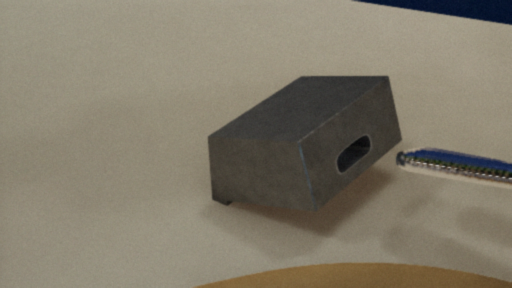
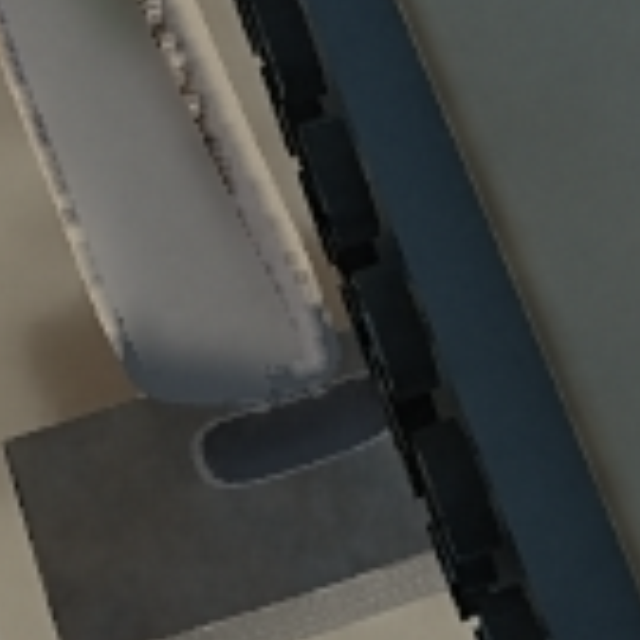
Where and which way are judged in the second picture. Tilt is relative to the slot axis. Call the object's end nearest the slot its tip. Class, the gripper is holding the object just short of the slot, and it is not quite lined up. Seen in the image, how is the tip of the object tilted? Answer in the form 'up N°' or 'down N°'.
down 7°
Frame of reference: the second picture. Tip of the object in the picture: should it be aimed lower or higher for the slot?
higher
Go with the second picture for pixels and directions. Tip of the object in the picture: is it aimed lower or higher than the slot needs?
lower
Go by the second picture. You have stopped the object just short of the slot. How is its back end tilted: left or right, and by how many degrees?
Left, 3°
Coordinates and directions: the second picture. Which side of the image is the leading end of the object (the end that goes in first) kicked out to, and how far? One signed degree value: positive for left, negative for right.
-3°
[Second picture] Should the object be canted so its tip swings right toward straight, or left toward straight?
Left
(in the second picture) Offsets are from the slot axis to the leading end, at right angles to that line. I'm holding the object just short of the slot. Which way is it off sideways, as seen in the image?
Left.
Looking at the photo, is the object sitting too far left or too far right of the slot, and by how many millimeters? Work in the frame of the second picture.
Too far left, 3.9 mm
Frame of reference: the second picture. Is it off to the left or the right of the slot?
left
